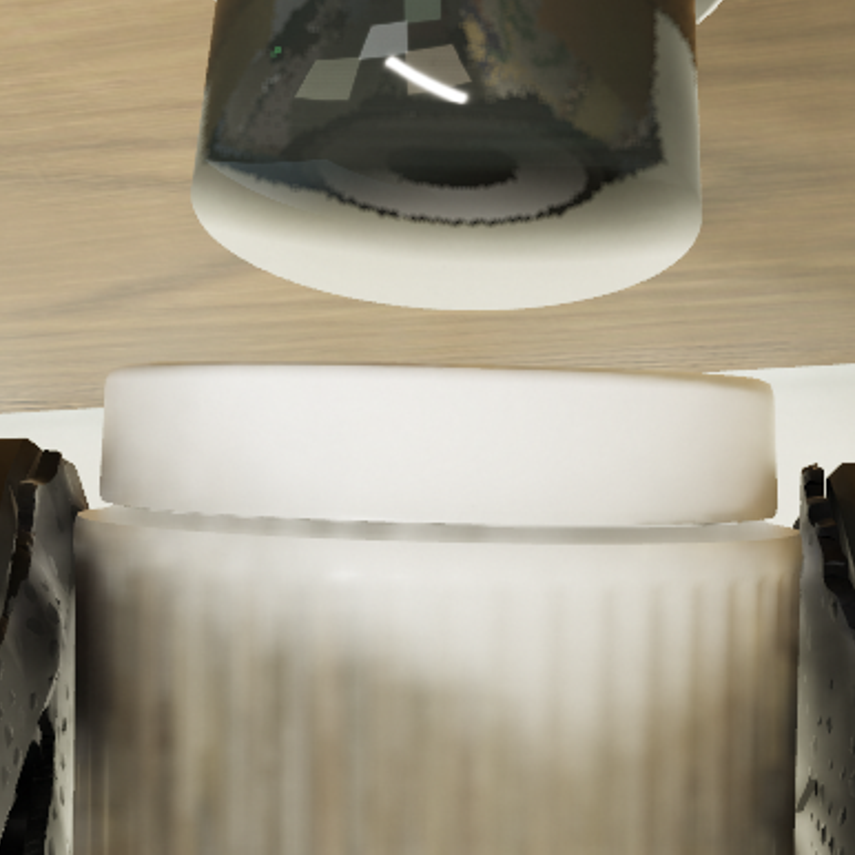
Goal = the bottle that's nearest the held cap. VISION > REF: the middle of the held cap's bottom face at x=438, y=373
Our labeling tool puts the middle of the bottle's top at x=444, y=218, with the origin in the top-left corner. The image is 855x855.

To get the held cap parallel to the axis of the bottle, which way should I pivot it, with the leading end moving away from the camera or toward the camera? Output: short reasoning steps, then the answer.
If it were straight, the held cap would be seen about 71° from end-on
It's seen about 88° from end-on
Its tail end leans 88 - 71 = 17° away from the camera, so its leading end points toward the camera
=> Away
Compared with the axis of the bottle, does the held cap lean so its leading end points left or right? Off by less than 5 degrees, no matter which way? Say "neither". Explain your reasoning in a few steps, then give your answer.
Leading end at x=438, y=373
10 mm back along its center line: x=434, y=613
If it were straight, that would be at x=427, y=608
The difference has a component of 8.1 px right
At about 23.9 px/mm, that's 8.1 / 23.9 = 0.3 mm
Its tail end leans asin(0.3 / 10) = 2° that way, so its leading end points left
=> neither
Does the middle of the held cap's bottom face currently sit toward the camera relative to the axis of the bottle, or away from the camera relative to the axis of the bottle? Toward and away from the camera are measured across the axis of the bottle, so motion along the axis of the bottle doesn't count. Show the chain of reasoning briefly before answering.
Leading end at x=438, y=373, bottle at x=444, y=218
Gap along the axis ≈ 8.2 mm
Pushed straight on, it lands at x=446, y=203
Its miss has a component of 16.0 px toward the camera
Scale that way ≈ 8.73 px/mm
Offset = 16.0 / 8.73 = 1.8 mm
=> Toward
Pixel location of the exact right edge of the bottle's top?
x=701, y=232
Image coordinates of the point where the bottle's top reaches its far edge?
x=439, y=311
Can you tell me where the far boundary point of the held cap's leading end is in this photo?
x=435, y=382
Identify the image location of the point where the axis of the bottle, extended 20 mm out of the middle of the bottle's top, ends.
x=422, y=663
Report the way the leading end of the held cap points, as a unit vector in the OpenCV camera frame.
[0.02, -0.97, 0.24]
